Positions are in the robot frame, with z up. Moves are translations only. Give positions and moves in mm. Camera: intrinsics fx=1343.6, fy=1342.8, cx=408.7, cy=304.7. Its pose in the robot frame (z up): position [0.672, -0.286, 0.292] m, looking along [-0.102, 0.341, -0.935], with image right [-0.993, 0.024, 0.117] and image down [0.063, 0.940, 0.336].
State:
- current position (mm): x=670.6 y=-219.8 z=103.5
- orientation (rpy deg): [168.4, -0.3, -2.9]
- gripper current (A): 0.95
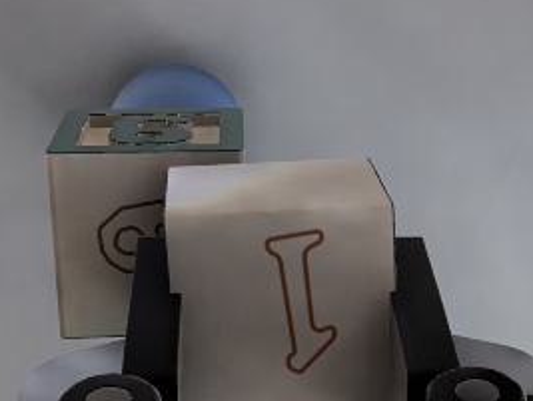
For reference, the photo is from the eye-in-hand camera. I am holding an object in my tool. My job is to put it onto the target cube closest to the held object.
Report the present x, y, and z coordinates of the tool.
x=670.6 y=-219.8 z=103.5

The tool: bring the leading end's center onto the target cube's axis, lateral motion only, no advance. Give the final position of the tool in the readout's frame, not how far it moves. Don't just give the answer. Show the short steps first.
Now at x=670.6 y=-219.8 z=103.5
Move by x=18.9 y=-2.1 z=0.0
x: 670.6 + 18.9 = 689.5
y: -219.8 - 2.1 = -221.9
z: 103.5 + 0.0 = 103.5
Final answer: x=689.5 y=-221.9 z=103.5

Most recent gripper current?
0.95 A
